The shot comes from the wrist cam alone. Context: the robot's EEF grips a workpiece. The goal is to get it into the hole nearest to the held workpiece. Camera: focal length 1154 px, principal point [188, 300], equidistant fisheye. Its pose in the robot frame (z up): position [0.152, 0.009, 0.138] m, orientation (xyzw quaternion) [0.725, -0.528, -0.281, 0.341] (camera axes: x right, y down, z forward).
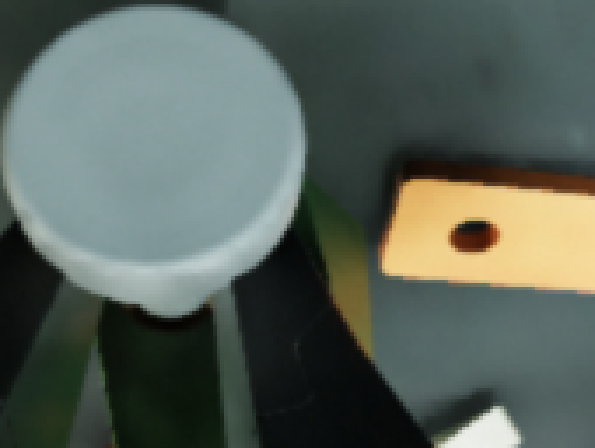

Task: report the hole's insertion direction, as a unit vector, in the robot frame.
[-0.92, -0.26, -0.27]
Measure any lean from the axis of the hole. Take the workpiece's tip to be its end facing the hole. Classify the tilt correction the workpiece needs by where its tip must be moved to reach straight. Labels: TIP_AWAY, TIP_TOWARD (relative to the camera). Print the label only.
TIP_TOWARD
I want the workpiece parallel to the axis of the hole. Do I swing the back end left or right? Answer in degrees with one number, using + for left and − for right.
-2
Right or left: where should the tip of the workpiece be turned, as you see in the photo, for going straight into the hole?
left
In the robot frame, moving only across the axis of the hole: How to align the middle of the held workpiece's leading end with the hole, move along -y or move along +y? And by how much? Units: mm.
0.2 mm +y
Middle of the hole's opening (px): [169, 282]
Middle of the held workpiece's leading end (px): [171, 273]
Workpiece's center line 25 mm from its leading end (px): [163, 219]
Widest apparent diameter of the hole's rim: 103 px
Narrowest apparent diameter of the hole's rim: 95 px
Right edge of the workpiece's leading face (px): [217, 271]
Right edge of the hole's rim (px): [221, 279]
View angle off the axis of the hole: 23 deg
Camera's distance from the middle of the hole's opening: 17.6 cm
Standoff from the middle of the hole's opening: 2.6 mm
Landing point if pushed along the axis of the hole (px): [171, 280]
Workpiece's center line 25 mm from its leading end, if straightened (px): [167, 198]
